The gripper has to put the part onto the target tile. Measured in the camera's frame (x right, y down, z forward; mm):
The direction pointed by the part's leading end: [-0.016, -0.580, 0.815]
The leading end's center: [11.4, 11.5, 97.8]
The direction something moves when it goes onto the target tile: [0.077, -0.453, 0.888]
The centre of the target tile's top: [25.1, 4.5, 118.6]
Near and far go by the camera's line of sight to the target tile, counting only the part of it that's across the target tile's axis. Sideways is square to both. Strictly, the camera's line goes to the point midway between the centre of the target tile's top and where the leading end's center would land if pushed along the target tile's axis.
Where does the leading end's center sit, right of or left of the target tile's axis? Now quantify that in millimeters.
11 mm left

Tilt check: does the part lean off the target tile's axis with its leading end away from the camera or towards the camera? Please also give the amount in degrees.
9° towards

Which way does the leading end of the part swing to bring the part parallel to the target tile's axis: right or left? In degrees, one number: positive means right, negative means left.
4

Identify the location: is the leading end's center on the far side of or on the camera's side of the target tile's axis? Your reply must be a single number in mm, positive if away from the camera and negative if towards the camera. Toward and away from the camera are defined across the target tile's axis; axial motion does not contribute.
-5
